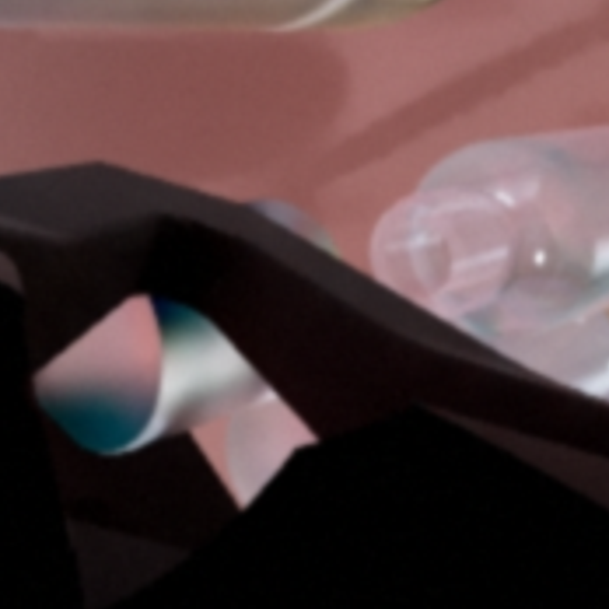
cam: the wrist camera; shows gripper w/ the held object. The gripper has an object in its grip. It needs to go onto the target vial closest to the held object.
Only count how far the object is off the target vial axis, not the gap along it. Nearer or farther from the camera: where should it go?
farther
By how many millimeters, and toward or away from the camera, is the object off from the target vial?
4.8 mm toward the camera.
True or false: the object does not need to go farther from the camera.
False
